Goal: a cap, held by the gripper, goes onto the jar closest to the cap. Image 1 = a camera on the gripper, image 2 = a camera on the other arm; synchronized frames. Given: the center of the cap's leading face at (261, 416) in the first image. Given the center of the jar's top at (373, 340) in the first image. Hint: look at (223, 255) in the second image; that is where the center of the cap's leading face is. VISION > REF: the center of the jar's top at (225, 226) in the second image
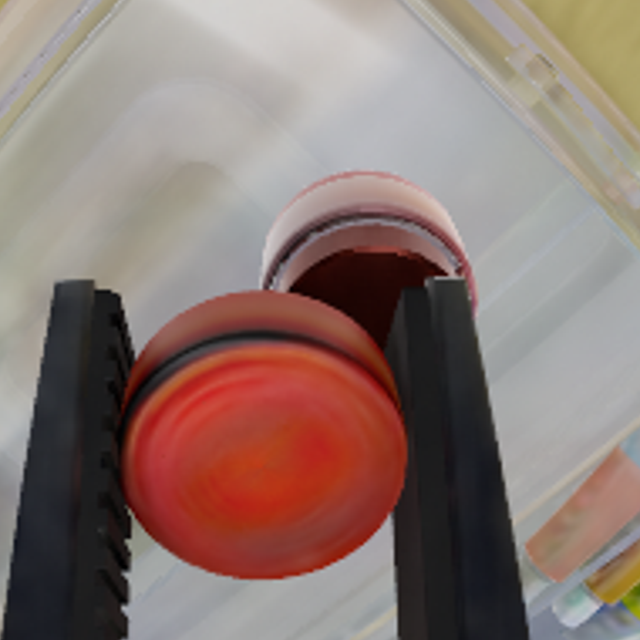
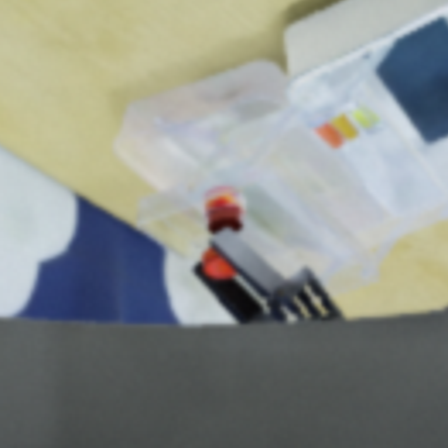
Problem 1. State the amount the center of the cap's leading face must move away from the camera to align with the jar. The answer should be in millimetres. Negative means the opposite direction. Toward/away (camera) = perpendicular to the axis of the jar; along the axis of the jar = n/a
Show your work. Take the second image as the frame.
The second image: leading end at (223, 255), jar at (225, 226)
The first image: leading end at (261, 416), jar at (373, 340)
Let g be the gap along the axis, d the offset away from the second image's camera, and s the offset to the right in the second image
s ≈ -3.5 mm
In the second image it looks 23.3 mm out along the axis: 0.86 g + 0.5 d = 23.3
In the first image it looks -14.8 mm across the axis (right is positive): -0.98 d + 0.19 s = -14.8
Solving: g = 18.7 mm, d = 14.4 mm
=> -14.4

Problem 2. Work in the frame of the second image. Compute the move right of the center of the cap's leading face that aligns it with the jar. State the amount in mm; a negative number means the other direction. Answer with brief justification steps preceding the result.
Leading end at (223, 255), jar at (225, 226)
Gap along the axis ≈ 18.5 mm
Pushed straight on, it lands at (221, 236)
Its miss has a component of 4.5 px left
Scale that way ≈ 1.28 px/mm
Offset = 4.5 / 1.28 = 3.5 mm
=> 3.5

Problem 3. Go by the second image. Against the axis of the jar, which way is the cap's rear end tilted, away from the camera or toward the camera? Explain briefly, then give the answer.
If it were straight, the cap would be seen about 62° from end-on
It's seen about 59° from end-on
Its rear end leans 62 - 59 = 3° toward the camera, so its leading end points away from the camera
=> Toward
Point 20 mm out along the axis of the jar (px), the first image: (383, 411)
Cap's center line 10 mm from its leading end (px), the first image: (261, 460)
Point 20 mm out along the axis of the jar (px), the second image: (227, 248)
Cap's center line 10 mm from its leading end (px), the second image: (224, 266)
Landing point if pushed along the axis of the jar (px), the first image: (267, 350)

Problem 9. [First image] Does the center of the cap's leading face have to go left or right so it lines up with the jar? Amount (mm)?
14.8 mm right

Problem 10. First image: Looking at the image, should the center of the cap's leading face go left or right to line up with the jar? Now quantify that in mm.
14.8 mm right
